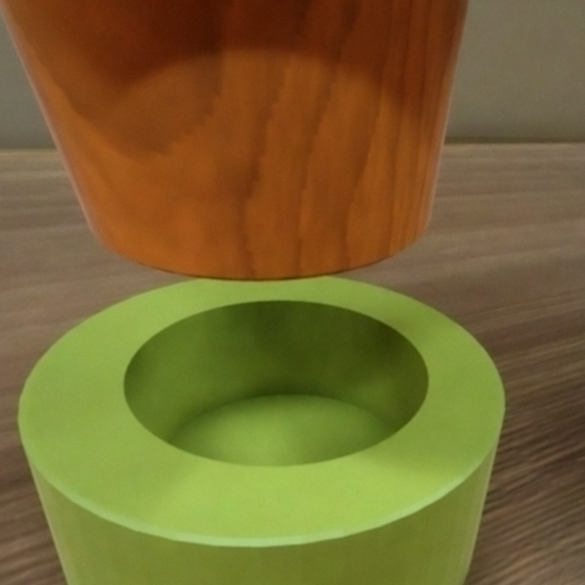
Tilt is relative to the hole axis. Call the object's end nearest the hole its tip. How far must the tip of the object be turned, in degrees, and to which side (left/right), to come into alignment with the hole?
4 degrees, left
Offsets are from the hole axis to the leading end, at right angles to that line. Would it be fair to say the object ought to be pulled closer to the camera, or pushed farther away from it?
pushed
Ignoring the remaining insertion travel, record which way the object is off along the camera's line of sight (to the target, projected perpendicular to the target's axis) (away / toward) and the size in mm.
Toward, 6.4 mm
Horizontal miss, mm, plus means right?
-1.7 mm
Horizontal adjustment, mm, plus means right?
1.7 mm
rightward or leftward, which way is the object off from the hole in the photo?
leftward
